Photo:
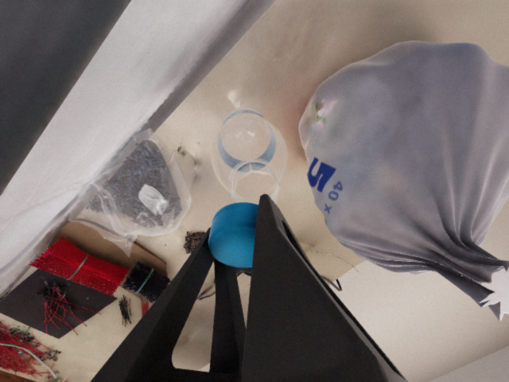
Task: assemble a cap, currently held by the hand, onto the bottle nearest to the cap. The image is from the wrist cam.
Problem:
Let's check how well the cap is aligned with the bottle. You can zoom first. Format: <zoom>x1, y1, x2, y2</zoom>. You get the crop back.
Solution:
<zoom>190, 130, 330, 270</zoom>
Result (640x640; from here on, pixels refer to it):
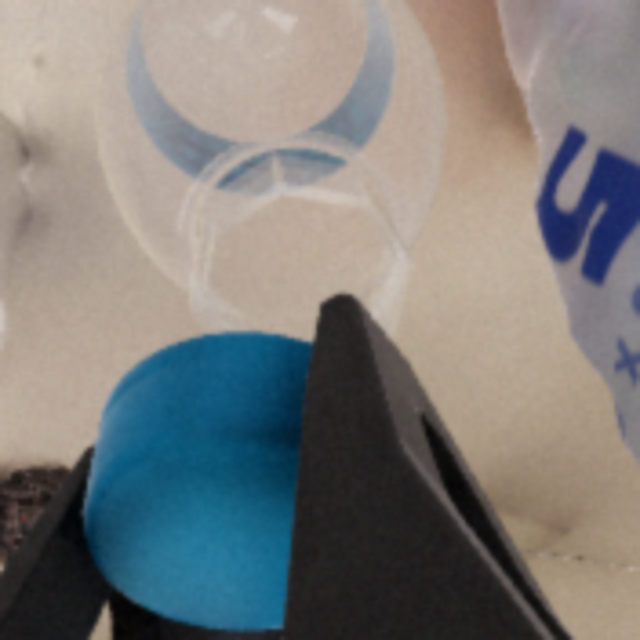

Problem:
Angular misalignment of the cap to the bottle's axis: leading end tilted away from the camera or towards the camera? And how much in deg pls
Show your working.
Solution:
If it were straight, the cap would be seen about 35° from end-on
It's seen about 47° from end-on
Its back end leans 47 - 35 = 12° away from the camera, so its leading end points towards the camera
Answer: towards, 12°

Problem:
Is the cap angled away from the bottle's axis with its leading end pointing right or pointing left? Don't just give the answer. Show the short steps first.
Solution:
Leading end at (246, 440)
10 mm back along its center line: (243, 511)
If it were straight, that would be at (249, 496)
The difference has a component of 7.6 px left
At about 9.7 px/mm, that's 7.6 / 9.7 = 0.8 mm
Its back end leans asin(0.8 / 10) = 5° that way, so its leading end points right
Answer: right

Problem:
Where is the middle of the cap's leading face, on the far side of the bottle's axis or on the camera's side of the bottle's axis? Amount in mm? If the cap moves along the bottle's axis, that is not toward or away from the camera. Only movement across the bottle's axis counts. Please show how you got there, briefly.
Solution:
Leading end at (246, 440), bottle at (301, 288)
Gap along the axis ≈ 12.7 mm
Pushed straight on, it lands at (243, 380)
Its miss has a component of 85.6 px away from the camera
Scale that way ≈ 7.2 px/mm
Offset = 85.6 / 7.2 = 11.9 mm
Answer: far side, 11.9 mm
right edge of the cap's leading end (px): (392, 432)
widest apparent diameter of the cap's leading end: 292 px
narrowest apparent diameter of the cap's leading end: 203 px
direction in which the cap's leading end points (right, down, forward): [-0.01, -0.60, 0.80]
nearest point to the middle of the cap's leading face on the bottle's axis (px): (311, 340)
